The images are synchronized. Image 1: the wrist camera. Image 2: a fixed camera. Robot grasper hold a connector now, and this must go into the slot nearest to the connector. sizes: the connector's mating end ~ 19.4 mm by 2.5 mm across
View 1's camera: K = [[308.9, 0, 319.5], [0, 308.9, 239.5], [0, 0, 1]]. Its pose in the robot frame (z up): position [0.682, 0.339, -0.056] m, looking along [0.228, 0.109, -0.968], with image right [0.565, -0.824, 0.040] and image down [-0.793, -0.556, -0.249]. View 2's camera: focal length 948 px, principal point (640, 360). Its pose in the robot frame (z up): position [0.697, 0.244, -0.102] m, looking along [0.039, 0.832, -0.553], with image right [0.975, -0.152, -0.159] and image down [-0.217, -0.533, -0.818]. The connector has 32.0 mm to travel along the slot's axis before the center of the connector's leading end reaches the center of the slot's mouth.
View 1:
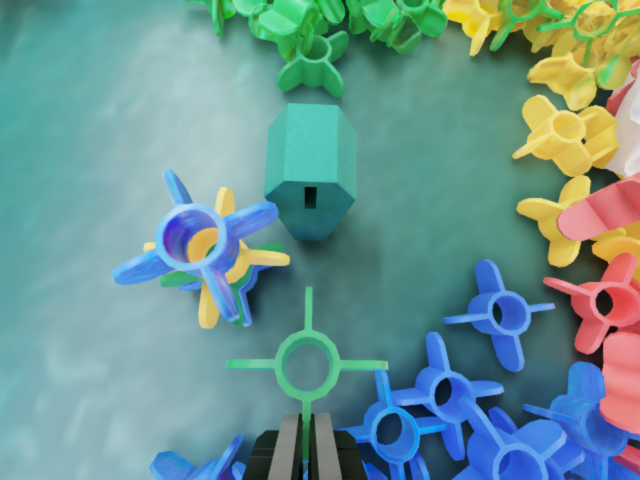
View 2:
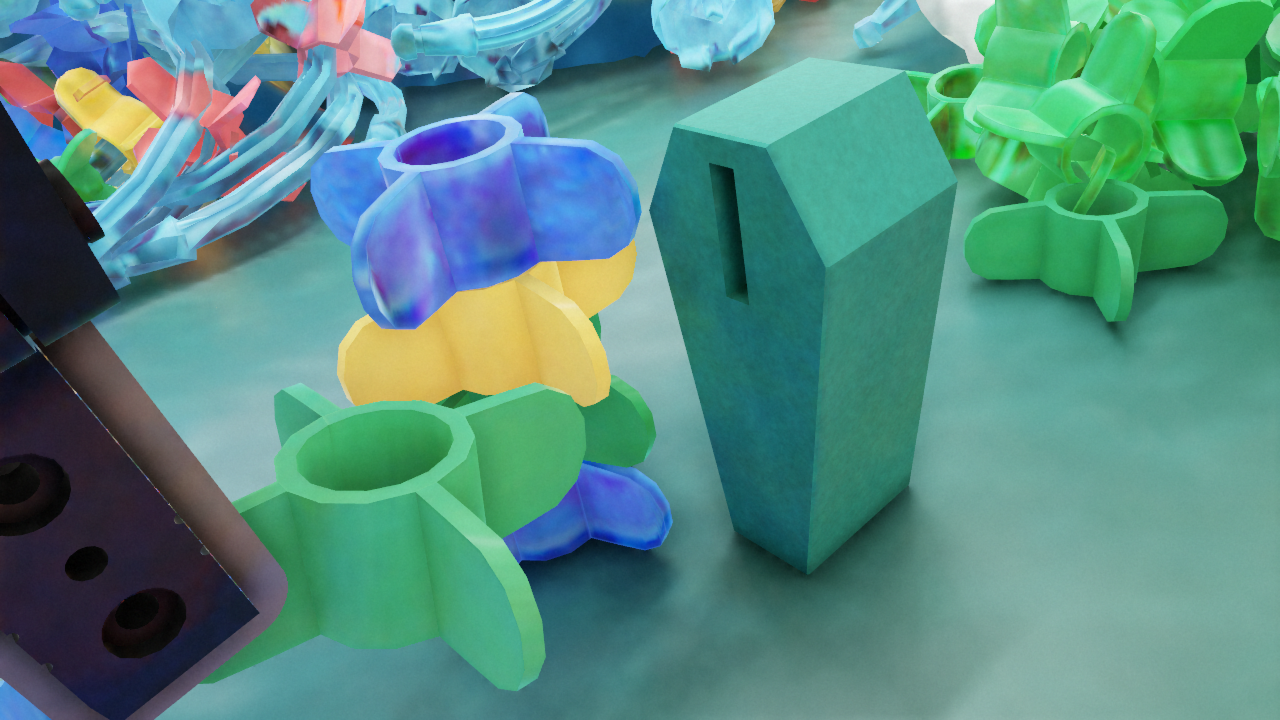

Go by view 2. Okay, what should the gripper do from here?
Swing the connector's tail end 8° down in the image and 7° away from the camera, pivoting on its leading end. Move the connector 11 mm up in the image and 8 mm toward the camera. Then push it straight in.

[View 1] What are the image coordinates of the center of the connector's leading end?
(309, 288)

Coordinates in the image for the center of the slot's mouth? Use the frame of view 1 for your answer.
(310, 198)

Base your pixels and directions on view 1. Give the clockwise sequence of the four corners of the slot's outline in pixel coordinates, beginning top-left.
(303, 186), (317, 187), (315, 208), (304, 208)

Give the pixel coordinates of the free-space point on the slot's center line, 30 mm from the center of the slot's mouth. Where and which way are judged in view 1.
(307, 278)

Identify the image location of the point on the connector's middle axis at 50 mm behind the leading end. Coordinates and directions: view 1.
(306, 437)

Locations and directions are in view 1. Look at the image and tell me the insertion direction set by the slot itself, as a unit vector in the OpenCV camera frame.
[0.02, -0.97, 0.25]

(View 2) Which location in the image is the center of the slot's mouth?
(729, 236)

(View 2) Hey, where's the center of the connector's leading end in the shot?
(579, 430)

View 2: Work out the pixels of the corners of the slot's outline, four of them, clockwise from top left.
(708, 162), (733, 168), (749, 305), (726, 296)

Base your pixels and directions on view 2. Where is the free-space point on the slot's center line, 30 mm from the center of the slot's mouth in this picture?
(566, 333)

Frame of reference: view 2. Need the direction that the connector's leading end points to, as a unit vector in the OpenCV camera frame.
[0.74, -0.32, 0.59]

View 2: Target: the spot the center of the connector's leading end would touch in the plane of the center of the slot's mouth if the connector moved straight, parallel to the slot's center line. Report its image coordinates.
(743, 320)

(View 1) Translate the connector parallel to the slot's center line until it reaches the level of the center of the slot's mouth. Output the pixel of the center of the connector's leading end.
(311, 211)

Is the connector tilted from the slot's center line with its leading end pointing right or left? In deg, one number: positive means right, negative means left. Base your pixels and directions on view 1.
-1
